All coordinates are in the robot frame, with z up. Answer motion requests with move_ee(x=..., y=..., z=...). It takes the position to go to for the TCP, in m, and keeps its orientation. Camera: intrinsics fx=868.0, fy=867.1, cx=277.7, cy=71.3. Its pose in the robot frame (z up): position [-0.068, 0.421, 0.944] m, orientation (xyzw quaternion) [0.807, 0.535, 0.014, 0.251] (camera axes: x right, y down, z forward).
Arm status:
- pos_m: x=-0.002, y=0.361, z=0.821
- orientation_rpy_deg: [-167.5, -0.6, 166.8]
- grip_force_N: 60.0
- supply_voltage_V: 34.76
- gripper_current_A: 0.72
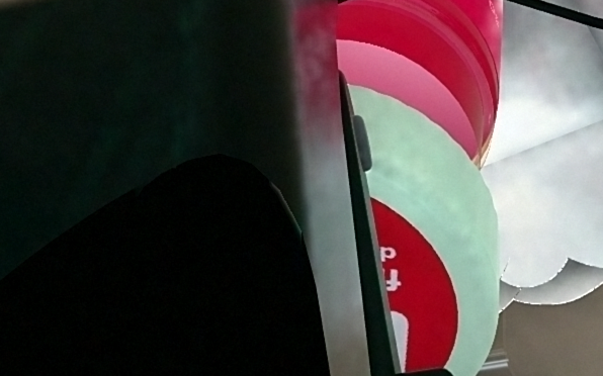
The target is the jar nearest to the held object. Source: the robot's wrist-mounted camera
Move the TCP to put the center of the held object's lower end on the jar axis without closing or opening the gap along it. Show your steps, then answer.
Now at x=-0.002, y=0.361, z=0.821
Move by x=-0.002, y=0.001, z=0.000
x: -0.002 - 0.002 = -0.004
y: 0.361 + 0.001 = 0.362
z: 0.821 + 0.000 = 0.821
Answer: move_ee(x=-0.004, y=0.362, z=0.821)
